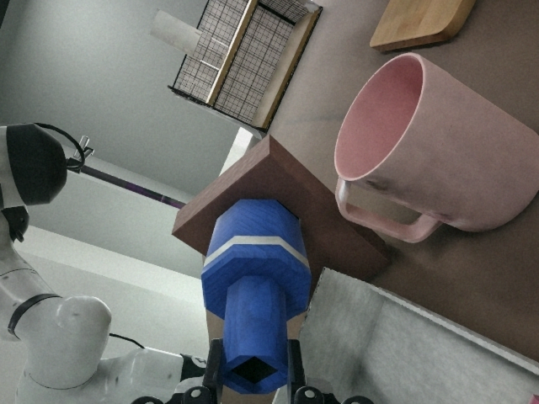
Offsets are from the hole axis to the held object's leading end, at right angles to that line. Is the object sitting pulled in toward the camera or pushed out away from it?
Pulled in toward the camera, 3.3 mm.
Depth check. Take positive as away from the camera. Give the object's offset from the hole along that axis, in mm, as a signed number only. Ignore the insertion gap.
-3.3
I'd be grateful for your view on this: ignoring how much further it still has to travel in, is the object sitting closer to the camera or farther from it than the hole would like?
closer
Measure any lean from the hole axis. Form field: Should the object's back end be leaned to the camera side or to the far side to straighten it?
The back end should be leaned 4.6° to the far side.
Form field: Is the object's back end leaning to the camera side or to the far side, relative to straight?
The back end leans 4.6° to the camera side.
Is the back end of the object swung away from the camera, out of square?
No
